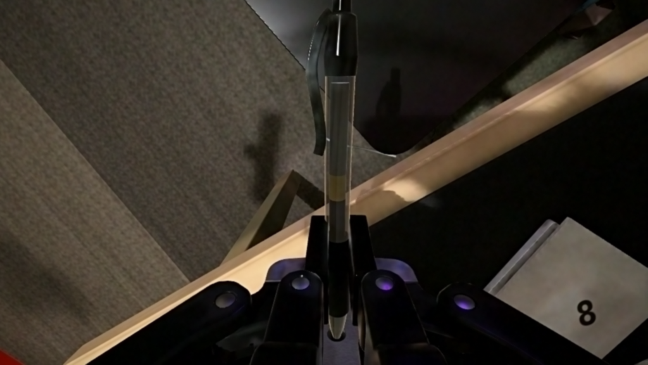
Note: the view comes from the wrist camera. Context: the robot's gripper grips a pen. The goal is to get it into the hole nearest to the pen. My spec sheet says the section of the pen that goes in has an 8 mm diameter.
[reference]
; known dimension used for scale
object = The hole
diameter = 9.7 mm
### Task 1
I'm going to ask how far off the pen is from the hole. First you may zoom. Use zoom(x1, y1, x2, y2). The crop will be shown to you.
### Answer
zoom(270, 245, 390, 365)
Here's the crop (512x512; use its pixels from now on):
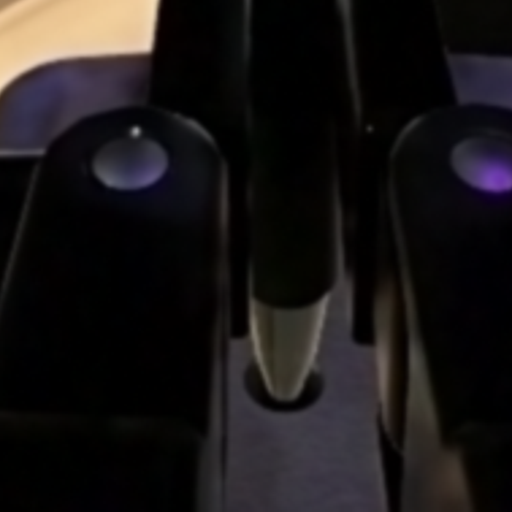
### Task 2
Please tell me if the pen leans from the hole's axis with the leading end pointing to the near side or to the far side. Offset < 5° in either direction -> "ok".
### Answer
far side
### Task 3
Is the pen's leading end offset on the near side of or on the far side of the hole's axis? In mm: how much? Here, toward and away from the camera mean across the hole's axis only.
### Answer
8.4 mm to the near side
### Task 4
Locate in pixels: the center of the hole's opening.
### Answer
(283, 380)
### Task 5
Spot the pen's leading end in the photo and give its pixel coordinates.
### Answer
(284, 387)
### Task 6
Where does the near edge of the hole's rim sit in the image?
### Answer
(283, 412)
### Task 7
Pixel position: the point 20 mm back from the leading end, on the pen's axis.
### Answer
(286, 248)
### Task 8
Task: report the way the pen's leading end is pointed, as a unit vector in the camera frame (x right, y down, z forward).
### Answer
[0.01, 0.93, 0.37]
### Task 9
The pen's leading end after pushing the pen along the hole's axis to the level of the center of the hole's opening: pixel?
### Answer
(283, 438)
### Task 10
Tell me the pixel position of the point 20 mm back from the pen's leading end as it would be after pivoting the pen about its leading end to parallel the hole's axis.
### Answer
(287, 234)
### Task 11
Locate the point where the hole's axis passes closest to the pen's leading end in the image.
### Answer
(284, 331)
